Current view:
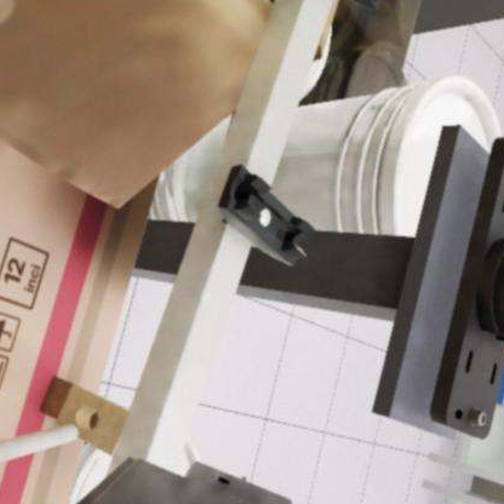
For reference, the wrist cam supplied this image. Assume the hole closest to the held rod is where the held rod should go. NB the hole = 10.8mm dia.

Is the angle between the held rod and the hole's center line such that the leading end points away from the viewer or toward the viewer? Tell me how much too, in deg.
6 degrees away
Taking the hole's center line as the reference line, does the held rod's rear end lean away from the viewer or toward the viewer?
Toward
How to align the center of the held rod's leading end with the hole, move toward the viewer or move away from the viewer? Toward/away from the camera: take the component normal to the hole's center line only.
Toward
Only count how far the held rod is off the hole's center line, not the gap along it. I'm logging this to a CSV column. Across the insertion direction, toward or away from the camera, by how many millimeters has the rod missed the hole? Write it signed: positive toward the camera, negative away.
-3
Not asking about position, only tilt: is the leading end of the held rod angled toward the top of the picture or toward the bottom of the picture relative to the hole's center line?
Up
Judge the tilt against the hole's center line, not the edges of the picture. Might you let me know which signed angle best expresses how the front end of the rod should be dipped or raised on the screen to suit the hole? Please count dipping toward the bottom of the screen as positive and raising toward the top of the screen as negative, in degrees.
+11°
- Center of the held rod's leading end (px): x=70, y=432
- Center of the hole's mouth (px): x=86, y=418
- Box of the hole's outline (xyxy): [75, 405, 97, 430]
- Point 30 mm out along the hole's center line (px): x=56, y=407
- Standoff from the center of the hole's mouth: 6 mm
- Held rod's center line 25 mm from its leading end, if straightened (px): x=44, y=425
